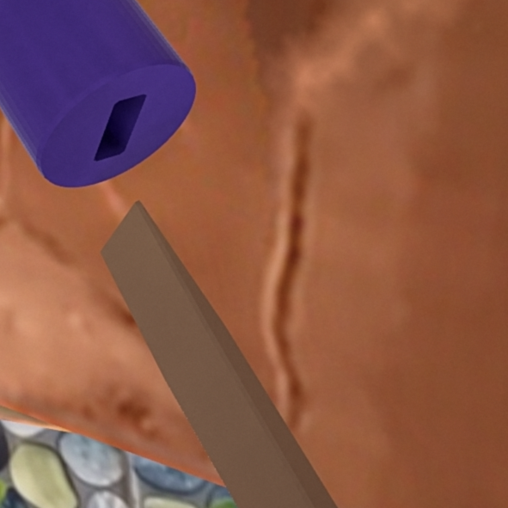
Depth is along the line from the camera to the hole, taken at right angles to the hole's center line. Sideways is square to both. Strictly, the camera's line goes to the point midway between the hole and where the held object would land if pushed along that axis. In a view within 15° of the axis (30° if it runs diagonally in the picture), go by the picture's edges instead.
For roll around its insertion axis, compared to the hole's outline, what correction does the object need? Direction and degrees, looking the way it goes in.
Counterclockwise 17°
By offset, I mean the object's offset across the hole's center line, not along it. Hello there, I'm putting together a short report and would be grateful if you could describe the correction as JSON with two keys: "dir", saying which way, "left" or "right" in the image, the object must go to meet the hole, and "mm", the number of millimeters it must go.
{"dir": "right", "mm": 5}
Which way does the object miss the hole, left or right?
left
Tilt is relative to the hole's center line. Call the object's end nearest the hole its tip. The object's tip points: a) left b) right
b
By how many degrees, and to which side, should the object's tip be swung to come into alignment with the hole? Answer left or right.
2 degrees, left
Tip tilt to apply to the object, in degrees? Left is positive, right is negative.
+2°
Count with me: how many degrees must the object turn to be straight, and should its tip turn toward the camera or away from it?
4 degrees, toward the camera.
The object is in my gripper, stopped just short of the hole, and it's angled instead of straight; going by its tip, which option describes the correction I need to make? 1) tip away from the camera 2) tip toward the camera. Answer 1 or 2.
2
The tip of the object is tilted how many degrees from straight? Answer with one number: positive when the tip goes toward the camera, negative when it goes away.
-4°
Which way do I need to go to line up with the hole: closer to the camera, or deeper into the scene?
Closer to the camera.
